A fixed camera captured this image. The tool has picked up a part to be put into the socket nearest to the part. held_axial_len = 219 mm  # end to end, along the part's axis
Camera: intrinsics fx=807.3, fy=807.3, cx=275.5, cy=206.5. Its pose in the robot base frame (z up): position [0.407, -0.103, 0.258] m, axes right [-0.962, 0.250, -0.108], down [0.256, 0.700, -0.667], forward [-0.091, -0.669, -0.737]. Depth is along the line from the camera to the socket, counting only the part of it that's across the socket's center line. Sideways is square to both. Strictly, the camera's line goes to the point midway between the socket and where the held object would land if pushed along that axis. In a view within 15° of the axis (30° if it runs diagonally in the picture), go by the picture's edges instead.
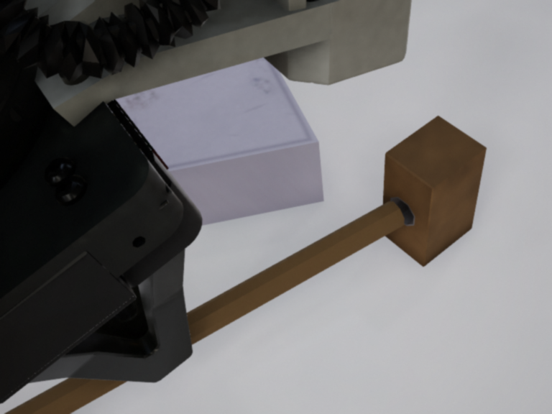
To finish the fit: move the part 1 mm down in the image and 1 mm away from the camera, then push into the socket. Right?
Not yet. Swing the part's back end 7° down in the image and 6° towards the camera, pivoting on its leading end. Then make that move, and guide it straight in.

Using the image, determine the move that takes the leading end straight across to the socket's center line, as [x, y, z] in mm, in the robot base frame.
[0.1, -0.1, -1.7]

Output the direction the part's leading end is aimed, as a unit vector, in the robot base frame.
[-0.96, -0.28, 0.02]

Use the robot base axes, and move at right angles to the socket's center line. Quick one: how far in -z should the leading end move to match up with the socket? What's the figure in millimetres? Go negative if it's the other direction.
2
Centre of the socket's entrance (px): (402, 211)
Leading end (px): (396, 213)
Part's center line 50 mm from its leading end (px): (263, 287)
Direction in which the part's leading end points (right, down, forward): [0.85, -0.45, 0.26]
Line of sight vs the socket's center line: 61°
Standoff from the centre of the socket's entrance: 3 mm
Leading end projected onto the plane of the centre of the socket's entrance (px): (402, 208)
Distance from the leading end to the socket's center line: 2 mm
